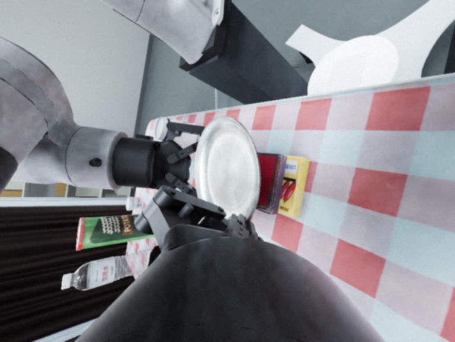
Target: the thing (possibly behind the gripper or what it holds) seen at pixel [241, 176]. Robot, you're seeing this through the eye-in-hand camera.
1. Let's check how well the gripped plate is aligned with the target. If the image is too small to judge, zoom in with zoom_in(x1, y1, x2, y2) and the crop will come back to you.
zoom_in(160, 110, 340, 290)
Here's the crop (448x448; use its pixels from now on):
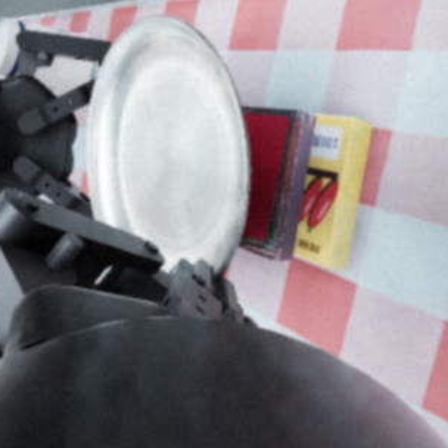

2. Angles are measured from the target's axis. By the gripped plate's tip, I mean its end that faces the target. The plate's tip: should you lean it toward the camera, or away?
away

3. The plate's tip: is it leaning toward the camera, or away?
toward

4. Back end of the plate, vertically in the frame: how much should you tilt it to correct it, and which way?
8°, up

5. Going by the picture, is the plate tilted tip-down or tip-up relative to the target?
tip-up

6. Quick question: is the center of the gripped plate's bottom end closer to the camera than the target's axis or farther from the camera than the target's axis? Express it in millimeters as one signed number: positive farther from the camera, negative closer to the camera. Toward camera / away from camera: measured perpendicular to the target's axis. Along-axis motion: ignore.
-19

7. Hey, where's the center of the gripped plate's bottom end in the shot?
[169, 161]

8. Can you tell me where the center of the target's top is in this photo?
[203, 166]

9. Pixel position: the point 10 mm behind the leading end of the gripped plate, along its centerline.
[153, 161]

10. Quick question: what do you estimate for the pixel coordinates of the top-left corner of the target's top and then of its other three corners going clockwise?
[150, 97], [306, 109], [277, 263], [131, 205]

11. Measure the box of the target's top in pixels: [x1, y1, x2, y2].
[131, 97, 306, 263]

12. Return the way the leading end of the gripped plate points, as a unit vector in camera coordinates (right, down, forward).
[0.82, -0.03, 0.57]

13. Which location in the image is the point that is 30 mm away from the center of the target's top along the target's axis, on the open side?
[167, 162]

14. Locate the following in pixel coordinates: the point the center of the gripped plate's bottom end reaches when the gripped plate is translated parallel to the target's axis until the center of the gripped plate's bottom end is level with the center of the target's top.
[227, 168]

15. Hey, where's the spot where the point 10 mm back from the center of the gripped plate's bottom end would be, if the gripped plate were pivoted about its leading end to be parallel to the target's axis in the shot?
[155, 159]

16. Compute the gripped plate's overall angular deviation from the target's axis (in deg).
11
